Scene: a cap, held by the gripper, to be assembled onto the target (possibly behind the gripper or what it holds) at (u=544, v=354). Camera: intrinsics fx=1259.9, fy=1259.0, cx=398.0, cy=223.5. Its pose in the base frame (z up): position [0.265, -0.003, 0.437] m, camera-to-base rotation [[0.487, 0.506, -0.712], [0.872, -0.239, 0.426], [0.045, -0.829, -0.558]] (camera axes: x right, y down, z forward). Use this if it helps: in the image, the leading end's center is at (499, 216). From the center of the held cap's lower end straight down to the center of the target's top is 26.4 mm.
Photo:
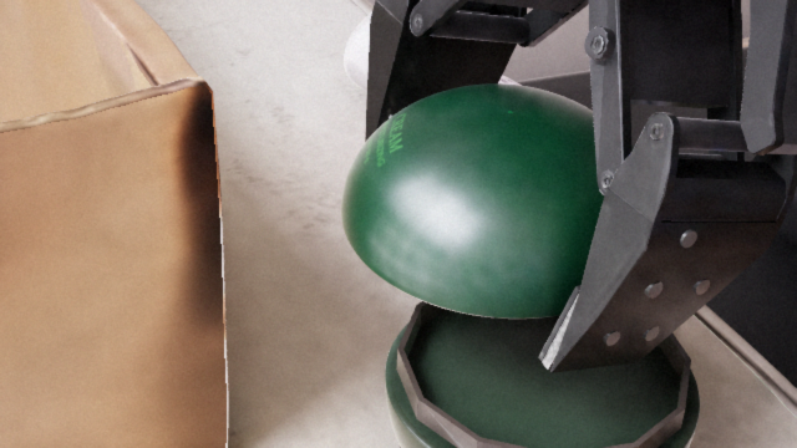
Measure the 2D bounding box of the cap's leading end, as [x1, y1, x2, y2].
[341, 129, 659, 321]
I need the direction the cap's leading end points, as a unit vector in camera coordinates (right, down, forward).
[-0.04, 0.80, 0.61]
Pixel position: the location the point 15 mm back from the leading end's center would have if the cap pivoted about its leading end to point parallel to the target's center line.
(505, 162)
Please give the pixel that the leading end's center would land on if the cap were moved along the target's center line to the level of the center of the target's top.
(490, 303)
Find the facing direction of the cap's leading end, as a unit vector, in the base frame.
[-0.05, 0.04, -1.00]
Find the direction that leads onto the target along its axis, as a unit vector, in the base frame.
[0.00, 0.00, -1.00]
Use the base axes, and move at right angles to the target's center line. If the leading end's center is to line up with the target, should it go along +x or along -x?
+x
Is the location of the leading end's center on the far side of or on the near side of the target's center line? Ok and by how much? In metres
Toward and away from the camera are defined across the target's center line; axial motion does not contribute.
0.0169 m to the far side
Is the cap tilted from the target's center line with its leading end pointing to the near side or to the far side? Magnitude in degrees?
3.4 degrees to the far side
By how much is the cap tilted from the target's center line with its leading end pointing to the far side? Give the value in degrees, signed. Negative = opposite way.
+3.4
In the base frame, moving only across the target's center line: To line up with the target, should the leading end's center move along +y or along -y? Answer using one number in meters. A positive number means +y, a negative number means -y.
+0.0012
